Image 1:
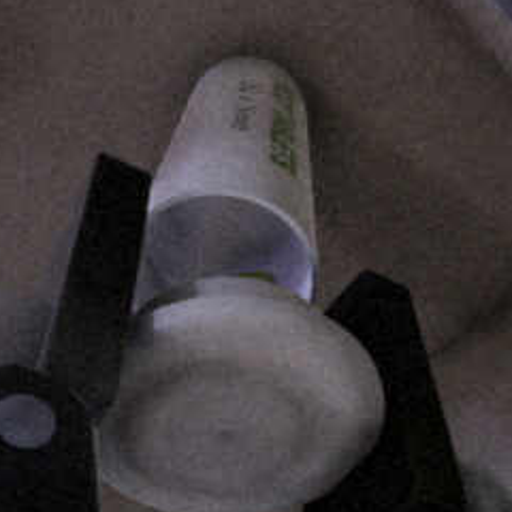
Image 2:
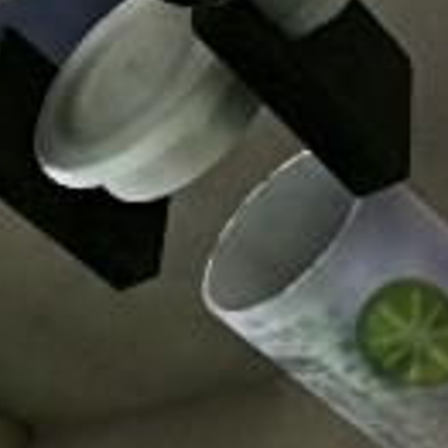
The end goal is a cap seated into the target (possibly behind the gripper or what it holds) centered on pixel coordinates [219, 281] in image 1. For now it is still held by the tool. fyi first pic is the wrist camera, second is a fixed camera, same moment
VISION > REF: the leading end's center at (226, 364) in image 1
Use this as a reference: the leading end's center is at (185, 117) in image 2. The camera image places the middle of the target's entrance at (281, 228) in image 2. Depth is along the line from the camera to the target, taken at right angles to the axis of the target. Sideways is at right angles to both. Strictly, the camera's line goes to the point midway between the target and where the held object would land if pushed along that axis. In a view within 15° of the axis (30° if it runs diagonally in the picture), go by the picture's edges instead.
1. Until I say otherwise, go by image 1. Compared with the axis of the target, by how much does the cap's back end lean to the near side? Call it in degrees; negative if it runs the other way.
-7

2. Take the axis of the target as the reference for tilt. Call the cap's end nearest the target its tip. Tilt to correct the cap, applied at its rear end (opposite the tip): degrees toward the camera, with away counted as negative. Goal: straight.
7°

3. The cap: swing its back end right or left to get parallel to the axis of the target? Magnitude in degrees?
7 deg left

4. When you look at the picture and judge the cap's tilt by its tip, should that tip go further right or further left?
The tip should go further right.

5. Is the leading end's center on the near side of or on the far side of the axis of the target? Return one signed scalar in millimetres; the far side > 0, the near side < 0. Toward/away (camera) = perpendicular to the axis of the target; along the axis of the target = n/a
-0.7

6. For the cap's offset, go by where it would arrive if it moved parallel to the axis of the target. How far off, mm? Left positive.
-2.7 mm

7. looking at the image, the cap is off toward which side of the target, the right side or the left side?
the right side
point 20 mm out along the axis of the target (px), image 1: (205, 359)
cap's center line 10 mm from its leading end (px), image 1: (229, 426)
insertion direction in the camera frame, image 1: [0.08, -0.54, 0.84]
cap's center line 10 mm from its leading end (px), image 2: (138, 68)
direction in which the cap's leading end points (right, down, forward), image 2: [0.69, 0.53, 0.49]
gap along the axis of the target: 21.4 mm
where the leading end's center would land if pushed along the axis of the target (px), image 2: (295, 212)
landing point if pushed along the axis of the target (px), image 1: (237, 279)
